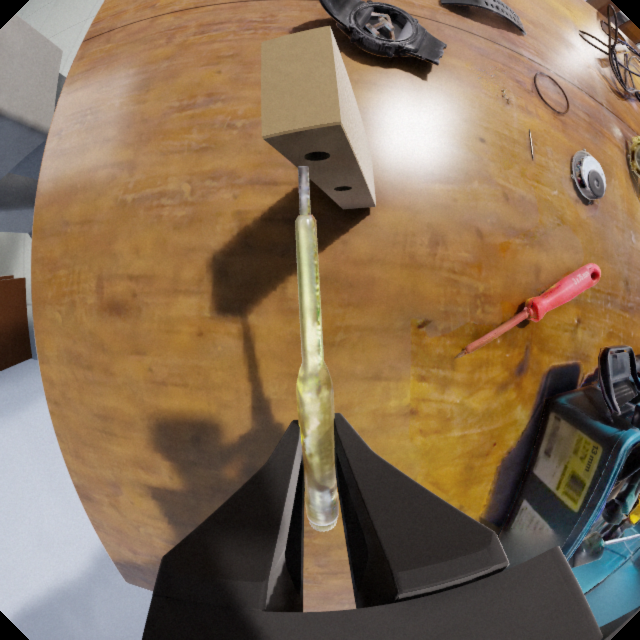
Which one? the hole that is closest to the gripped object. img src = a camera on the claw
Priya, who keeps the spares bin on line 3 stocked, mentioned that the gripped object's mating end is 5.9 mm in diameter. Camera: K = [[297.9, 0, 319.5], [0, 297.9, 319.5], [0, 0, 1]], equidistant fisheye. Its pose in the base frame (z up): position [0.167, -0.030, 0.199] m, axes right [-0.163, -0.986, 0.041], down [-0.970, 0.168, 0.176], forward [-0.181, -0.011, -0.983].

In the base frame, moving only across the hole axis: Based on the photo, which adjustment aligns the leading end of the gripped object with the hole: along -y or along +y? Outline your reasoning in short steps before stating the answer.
Move right ≈ 4.0 mm, along [-0.10, -0.99, 0.03]
Move farther from the camera ≈ -1.5 mm, along [0.00, -0.03, -1.00]
y: 4.0 × -0.99 + -1.5 × -0.03 = -3.9 mm
So: -y
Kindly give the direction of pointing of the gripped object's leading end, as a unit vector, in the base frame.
[0.98, -0.11, 0.13]
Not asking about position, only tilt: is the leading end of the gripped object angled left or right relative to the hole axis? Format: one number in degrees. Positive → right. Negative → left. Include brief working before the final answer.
Leading end at [303, 166]
50 mm back along its center line: [311, 338]
If it were straight, that would be at [314, 344]
The difference has a component of 3.3 px left
At about 3.44 px/mm, that's 3.3 / 3.44 = 1.0 mm
Its tail end leans asin(1.0 / 50) = 1° that way, so its leading end points right
So: 1
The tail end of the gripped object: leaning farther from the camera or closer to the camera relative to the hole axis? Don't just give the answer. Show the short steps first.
Leading end at [303, 166]
50 mm back along its center line: [311, 338]
If it were straight, that would be at [314, 344]
The difference has a component of 5.6 px farther from the camera
At about 0.86 px/mm, that's 5.6 / 0.86 = 6.5 mm
Its tail end leans asin(6.5 / 50) = 7° that way, so its leading end points closer to the camera
So: Farther
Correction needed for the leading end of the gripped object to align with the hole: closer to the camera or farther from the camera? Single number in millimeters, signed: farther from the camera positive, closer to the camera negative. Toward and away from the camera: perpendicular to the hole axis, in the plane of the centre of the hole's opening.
-1.5
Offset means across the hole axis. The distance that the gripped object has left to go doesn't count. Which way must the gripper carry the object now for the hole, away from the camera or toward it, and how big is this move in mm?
Toward the camera, 1.5 mm.
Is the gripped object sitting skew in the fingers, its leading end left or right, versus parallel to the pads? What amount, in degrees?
0°
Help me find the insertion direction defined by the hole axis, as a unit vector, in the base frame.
[1.00, -0.10, 0.00]
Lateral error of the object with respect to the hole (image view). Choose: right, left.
Left
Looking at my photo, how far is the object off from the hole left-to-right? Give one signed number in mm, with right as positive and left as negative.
-4.0 mm
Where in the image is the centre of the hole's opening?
[317, 156]
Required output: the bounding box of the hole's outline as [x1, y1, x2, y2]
[303, 151, 330, 160]
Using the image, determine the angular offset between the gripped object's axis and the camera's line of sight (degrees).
78
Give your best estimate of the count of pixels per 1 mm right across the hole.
3.7
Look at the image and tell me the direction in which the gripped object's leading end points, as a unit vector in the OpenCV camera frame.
[-0.04, -0.95, -0.31]
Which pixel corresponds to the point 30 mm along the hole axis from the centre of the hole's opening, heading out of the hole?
[324, 263]
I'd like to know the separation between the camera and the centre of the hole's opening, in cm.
8.5 cm
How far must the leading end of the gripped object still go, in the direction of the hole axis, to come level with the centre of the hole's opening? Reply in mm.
2.2 mm
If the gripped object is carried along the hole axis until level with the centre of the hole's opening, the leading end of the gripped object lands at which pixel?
[302, 159]
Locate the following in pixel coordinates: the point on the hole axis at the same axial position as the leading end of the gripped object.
[317, 163]
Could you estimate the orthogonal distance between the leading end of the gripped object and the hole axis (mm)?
4.2
